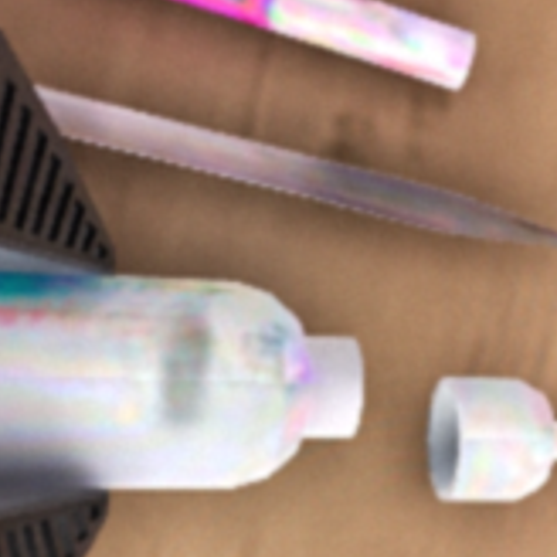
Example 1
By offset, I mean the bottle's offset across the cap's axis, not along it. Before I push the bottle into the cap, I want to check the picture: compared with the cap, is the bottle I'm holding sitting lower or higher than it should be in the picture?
higher
